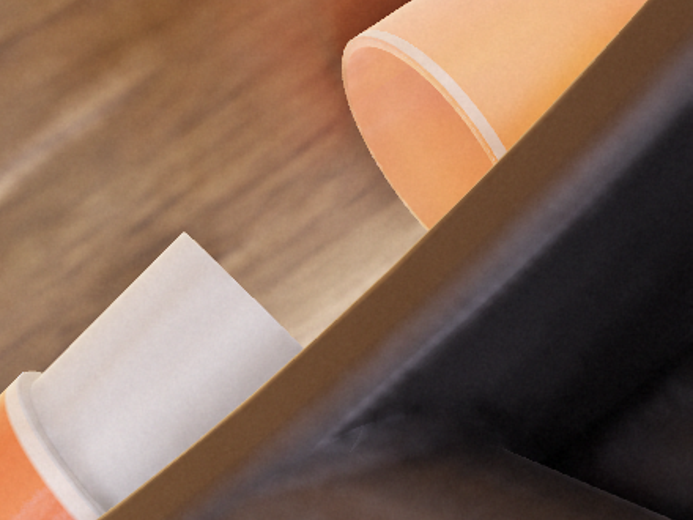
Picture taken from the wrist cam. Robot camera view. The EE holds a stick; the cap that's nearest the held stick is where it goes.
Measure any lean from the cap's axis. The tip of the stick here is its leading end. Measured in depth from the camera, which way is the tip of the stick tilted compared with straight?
Toward the camera
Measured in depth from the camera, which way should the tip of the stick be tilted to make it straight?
Away from the camera
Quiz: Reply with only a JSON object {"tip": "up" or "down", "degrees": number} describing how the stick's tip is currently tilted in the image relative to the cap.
{"tip": "up", "degrees": 11}
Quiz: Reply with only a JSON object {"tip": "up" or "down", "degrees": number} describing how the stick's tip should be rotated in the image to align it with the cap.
{"tip": "down", "degrees": 11}
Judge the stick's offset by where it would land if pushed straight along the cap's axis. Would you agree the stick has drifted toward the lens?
Yes
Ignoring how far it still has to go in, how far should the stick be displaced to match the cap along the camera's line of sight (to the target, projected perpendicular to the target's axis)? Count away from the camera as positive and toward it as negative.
+8 mm
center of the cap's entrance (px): (426, 163)
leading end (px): (285, 332)
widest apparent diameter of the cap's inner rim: 270 px
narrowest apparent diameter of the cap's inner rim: 94 px
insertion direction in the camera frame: [0.83, -0.56, 0.05]
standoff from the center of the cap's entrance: 21 mm
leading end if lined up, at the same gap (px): (245, 286)
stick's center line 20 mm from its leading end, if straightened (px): (87, 467)
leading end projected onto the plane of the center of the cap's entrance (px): (487, 194)
